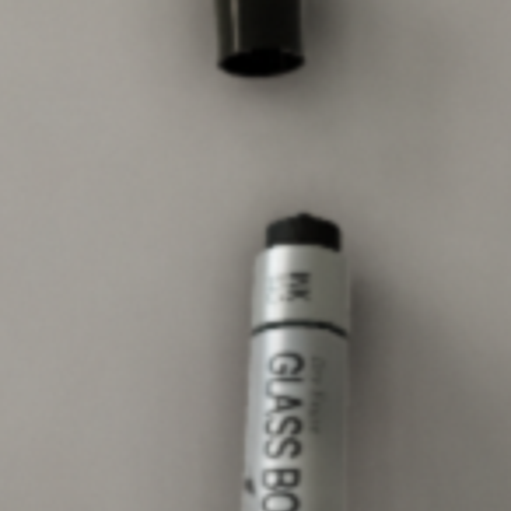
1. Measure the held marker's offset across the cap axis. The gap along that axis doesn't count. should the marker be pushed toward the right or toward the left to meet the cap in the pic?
toward the left

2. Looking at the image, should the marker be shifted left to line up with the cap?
Yes

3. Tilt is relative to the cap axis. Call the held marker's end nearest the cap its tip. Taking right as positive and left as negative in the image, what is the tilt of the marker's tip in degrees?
5.0°

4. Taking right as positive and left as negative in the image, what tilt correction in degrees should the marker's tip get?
-5.0°

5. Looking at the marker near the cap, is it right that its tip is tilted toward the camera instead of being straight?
No
